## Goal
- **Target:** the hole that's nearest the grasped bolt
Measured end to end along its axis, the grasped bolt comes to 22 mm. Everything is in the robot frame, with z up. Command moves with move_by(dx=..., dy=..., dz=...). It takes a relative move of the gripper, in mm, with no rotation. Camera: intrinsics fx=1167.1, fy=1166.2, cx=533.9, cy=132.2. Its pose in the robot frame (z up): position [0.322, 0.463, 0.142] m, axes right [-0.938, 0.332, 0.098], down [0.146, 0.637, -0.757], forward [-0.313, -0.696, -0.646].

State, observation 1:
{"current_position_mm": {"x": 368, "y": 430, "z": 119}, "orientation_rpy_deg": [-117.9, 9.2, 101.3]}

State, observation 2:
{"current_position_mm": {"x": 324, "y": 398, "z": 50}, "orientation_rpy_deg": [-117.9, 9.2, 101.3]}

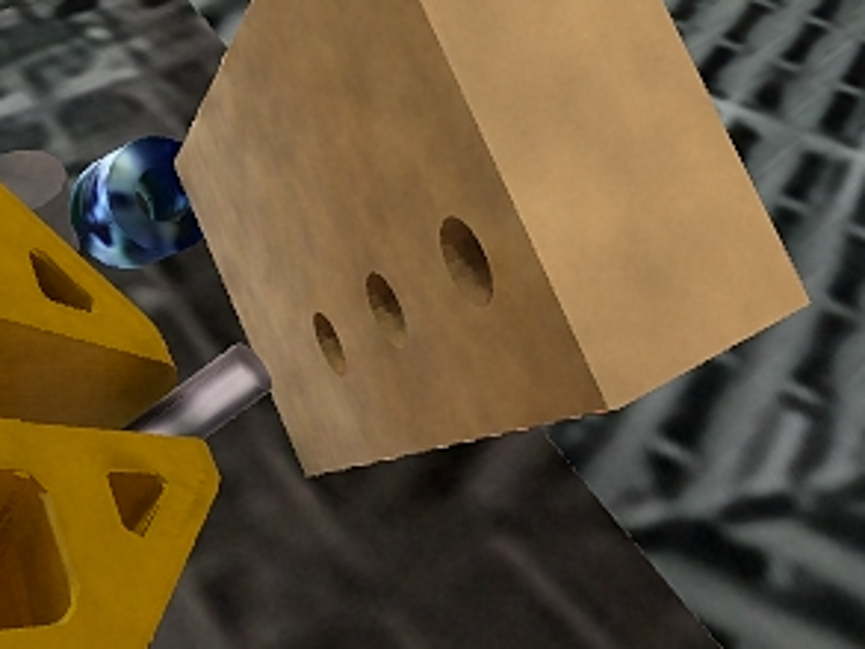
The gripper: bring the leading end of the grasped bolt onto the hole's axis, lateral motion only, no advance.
move_by(dx=0, dy=-1, dz=-2)
